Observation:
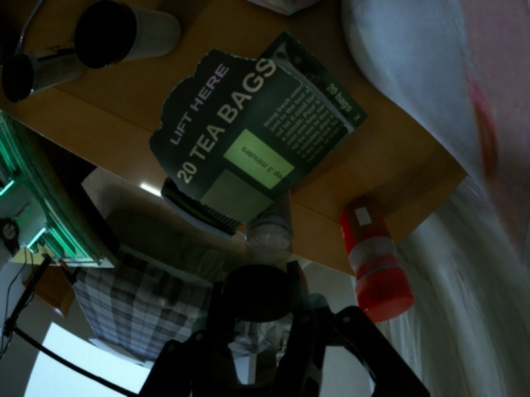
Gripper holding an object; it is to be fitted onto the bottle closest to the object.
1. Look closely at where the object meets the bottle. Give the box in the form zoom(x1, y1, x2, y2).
zoom(140, 177, 360, 397)
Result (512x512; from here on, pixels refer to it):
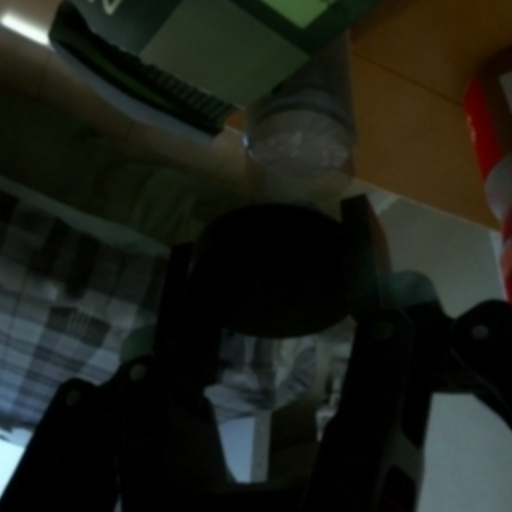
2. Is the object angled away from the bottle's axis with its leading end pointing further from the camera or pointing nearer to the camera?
further
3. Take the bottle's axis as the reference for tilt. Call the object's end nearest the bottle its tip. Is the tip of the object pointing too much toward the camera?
No
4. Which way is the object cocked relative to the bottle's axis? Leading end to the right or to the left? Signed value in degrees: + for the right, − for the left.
-1.9
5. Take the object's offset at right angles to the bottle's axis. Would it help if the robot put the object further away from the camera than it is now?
Yes
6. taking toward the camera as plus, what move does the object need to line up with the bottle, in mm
-17.1 mm
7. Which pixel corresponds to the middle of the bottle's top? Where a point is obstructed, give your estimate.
[300, 146]
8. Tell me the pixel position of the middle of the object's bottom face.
[275, 260]
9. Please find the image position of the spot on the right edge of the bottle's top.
[350, 149]
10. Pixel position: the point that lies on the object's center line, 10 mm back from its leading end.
[274, 290]
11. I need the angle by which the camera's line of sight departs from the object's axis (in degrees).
50.9 deg
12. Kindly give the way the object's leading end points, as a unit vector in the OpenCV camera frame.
[0.00, -0.47, 0.88]
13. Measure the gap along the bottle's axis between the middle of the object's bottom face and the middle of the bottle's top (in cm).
5.95 cm
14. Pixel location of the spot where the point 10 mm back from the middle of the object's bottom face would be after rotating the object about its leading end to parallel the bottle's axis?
[273, 292]
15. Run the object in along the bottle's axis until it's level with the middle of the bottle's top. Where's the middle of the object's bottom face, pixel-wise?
[285, 112]
